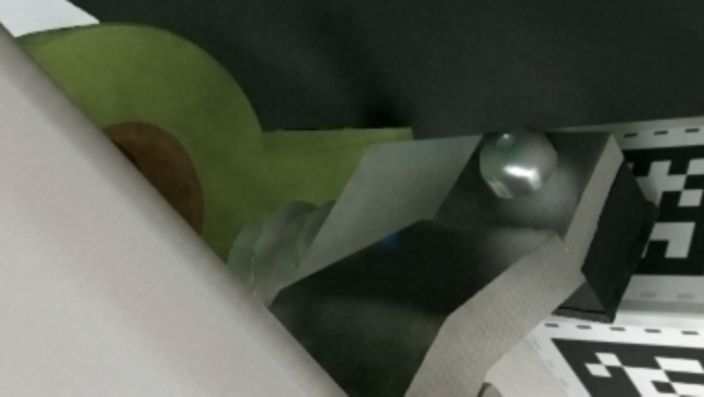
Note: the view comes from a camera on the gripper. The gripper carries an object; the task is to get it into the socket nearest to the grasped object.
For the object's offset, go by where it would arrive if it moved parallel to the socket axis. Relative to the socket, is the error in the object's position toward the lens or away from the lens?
Away from the lens

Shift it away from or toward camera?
Toward

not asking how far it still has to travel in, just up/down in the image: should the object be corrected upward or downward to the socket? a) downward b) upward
b

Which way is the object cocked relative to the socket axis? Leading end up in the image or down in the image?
Down

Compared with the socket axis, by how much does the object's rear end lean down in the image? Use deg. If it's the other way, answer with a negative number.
-4.4
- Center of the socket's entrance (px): (130, 213)
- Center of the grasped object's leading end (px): (267, 271)
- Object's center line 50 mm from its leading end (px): (504, 278)
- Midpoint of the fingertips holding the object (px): (642, 267)
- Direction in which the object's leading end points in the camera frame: [-0.80, 0.12, 0.59]
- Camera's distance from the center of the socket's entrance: 17.9 cm
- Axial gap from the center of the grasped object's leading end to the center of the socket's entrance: 26.8 mm
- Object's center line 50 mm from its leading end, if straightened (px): (502, 305)
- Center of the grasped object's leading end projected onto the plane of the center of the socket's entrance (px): (175, 257)
